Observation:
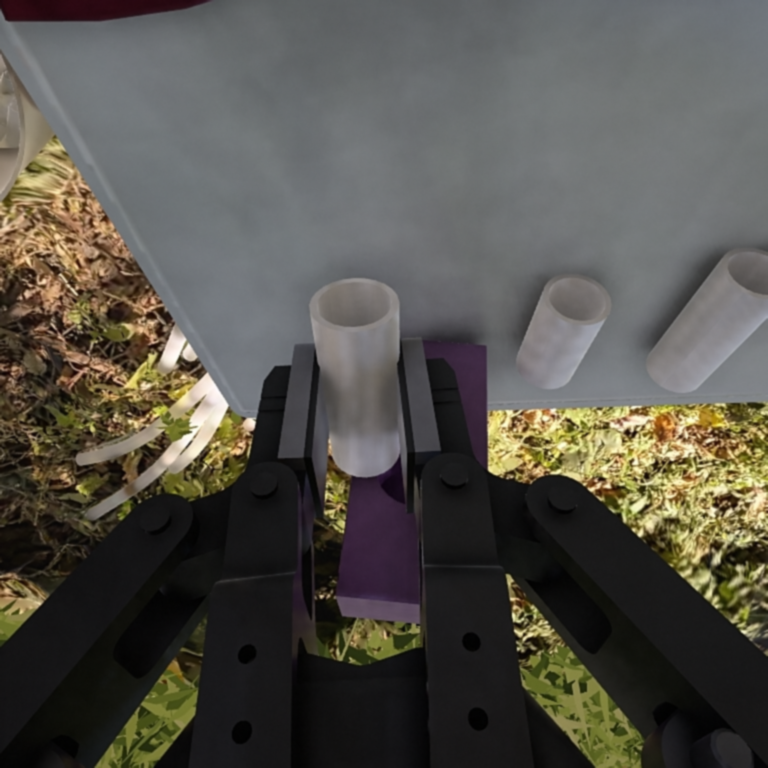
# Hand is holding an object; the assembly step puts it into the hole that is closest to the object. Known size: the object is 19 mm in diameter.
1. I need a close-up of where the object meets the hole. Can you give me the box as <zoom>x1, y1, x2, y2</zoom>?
<zoom>130, 250, 490, 610</zoom>
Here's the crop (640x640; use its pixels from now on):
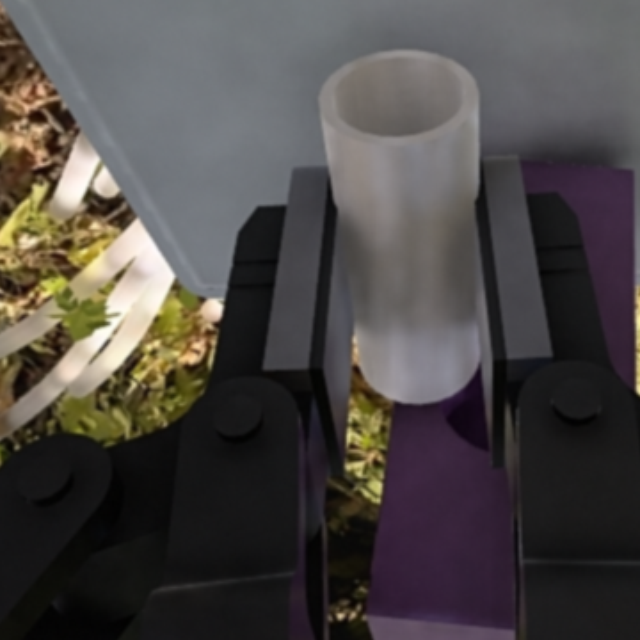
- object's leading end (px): (419, 353)
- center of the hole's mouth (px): (506, 387)
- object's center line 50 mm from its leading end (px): (398, 95)
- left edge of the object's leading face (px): (359, 351)
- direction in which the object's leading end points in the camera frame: [0.03, 0.71, 0.71]
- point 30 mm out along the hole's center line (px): (521, 300)
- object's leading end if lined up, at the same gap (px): (508, 374)
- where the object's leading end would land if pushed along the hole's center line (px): (419, 367)

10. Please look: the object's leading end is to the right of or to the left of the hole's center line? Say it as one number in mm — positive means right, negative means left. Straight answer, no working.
-14

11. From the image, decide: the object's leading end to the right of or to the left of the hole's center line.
left

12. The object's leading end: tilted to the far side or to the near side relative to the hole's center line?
near side

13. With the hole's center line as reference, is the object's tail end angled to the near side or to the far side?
far side

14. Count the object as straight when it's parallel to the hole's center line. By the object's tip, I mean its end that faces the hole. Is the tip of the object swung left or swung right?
It's swung right.

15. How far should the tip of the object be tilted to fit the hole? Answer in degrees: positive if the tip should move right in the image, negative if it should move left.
-3°

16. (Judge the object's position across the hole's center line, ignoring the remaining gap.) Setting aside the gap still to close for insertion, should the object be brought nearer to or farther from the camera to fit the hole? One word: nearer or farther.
nearer
